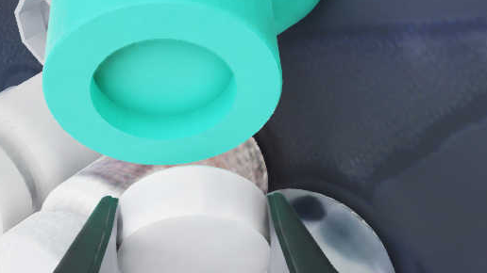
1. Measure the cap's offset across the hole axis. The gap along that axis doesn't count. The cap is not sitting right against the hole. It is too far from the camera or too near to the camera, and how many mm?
Too near to the camera, by 1.7 mm.

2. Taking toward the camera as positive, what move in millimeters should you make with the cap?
-1.7 mm

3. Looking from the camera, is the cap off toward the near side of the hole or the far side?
Near side

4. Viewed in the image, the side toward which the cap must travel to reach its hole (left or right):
Left
